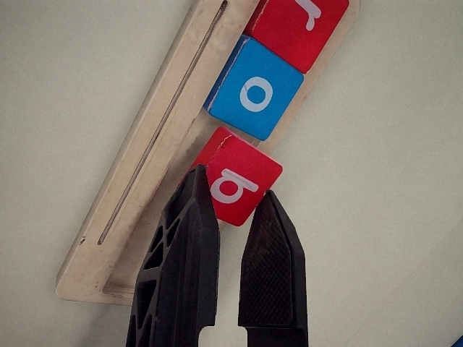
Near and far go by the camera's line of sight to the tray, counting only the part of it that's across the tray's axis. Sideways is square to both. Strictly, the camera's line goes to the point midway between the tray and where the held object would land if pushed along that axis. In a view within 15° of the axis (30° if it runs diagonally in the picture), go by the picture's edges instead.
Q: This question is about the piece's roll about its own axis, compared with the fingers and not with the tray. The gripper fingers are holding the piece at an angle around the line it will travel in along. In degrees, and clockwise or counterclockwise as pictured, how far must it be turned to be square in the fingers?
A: 6 degrees, counterclockwise
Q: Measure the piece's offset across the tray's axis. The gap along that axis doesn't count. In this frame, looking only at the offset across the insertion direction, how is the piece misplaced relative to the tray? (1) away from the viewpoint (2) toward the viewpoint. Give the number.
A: 2
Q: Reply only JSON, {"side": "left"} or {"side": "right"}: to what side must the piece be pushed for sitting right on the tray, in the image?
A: {"side": "left"}
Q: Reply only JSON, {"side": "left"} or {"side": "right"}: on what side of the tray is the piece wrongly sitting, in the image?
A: {"side": "right"}
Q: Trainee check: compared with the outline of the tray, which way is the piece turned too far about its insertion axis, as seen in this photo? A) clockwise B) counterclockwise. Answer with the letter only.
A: A
